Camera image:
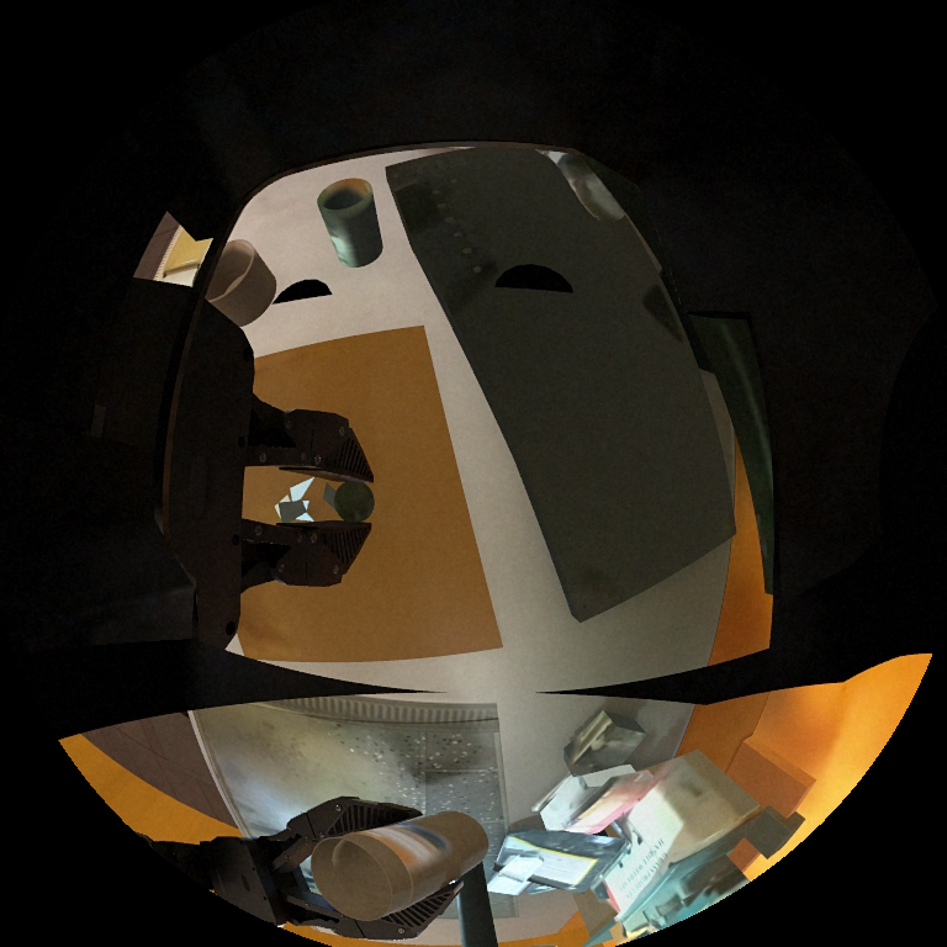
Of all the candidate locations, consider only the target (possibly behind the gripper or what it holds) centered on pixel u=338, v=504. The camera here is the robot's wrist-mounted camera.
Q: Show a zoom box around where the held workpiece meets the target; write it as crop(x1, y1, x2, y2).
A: crop(290, 430, 420, 560)
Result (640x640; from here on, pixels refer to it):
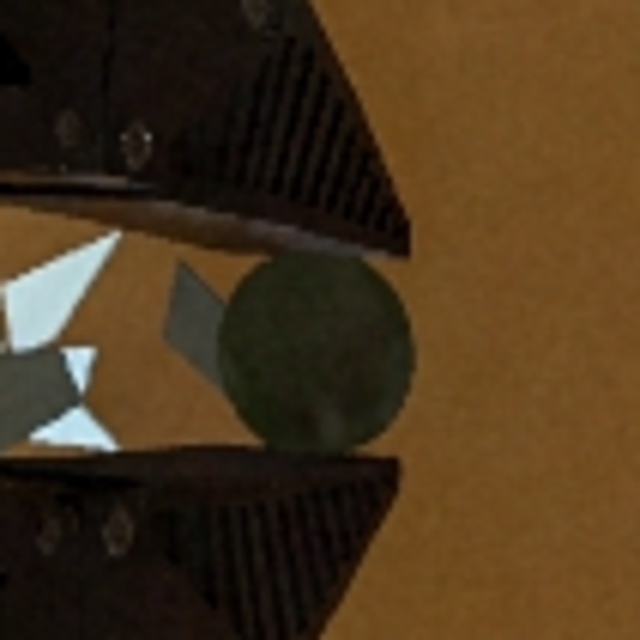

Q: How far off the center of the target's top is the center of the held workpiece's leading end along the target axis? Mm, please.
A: Unclear from this far: roughly 4 to 27 mm. A closer look would help.
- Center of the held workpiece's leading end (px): (326,350)
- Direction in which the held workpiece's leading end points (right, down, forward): [0.16, -0.01, 0.99]
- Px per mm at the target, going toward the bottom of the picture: 7.5
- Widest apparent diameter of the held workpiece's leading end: 204 px
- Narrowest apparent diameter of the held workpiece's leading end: 172 px

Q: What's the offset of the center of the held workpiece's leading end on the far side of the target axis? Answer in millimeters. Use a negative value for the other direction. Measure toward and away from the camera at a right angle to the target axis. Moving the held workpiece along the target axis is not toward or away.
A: -15

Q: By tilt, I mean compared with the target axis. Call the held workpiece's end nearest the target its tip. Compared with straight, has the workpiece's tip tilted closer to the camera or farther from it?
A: Closer to the camera.

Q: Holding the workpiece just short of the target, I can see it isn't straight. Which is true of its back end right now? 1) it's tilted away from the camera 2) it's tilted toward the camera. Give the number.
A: 1
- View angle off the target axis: 17°
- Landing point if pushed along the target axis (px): (340,348)
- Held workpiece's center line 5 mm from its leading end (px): (308,354)
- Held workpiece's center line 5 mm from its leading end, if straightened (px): (317,352)
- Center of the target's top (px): (238,366)
